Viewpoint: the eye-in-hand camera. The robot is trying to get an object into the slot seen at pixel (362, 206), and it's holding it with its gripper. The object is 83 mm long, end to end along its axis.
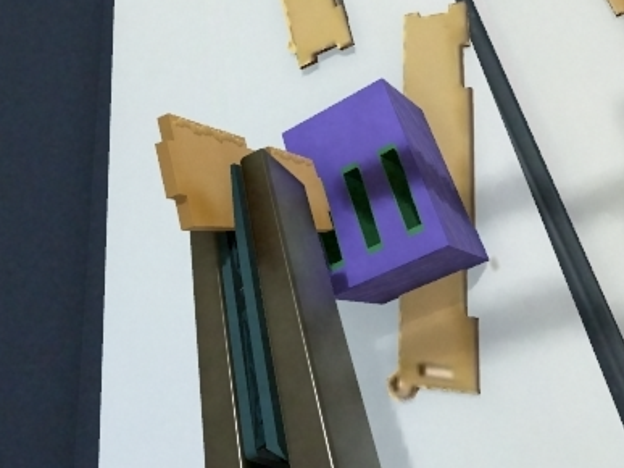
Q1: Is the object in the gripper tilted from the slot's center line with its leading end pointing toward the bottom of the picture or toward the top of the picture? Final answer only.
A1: Up

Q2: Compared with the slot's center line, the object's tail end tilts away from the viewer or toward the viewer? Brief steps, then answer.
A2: Leading end at (321, 195)
50 mm back along its center line: (249, 183)
If it were straight, that would be at (215, 156)
The difference has a component of 37.1 px toward the viewer
At about 3.36 px/mm, that's 37.1 / 3.36 = 11.0 mm
Its tail end leans asin(11.0 / 50) = 13° that way, so its leading end points away from the viewer
Answer: Toward

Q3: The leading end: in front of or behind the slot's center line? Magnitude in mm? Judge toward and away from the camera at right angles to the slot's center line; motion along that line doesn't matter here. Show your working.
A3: Leading end at (321, 195), slot at (362, 206)
Gap along the axis ≈ 3.2 mm
Pushed straight in, it lands at (326, 197)
Its miss has a component of 36.6 px away from the viewer
Scale that way ≈ 2.98 px/mm
Offset = 36.6 / 2.98 = 12.3 mm
Answer: 12.3 mm behind

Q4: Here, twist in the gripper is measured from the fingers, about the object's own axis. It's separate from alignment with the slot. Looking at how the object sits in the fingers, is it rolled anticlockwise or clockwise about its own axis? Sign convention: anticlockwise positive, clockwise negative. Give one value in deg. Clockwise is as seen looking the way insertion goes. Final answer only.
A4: -4
